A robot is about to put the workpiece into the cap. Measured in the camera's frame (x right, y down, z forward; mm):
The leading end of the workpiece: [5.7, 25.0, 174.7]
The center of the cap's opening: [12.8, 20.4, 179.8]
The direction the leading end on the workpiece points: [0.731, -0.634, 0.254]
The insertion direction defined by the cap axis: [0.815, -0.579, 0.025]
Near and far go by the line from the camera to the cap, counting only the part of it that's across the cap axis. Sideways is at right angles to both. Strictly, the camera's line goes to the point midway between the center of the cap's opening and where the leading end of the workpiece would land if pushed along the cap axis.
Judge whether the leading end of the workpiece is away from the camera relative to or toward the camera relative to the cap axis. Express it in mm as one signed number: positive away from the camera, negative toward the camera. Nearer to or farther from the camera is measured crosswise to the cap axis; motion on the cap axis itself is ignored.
-4.8
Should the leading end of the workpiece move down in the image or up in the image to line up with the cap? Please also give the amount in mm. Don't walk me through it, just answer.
Up, 0.2 mm
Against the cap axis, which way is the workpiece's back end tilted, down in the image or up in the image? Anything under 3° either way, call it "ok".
Down
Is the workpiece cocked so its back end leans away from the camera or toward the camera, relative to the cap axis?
Toward
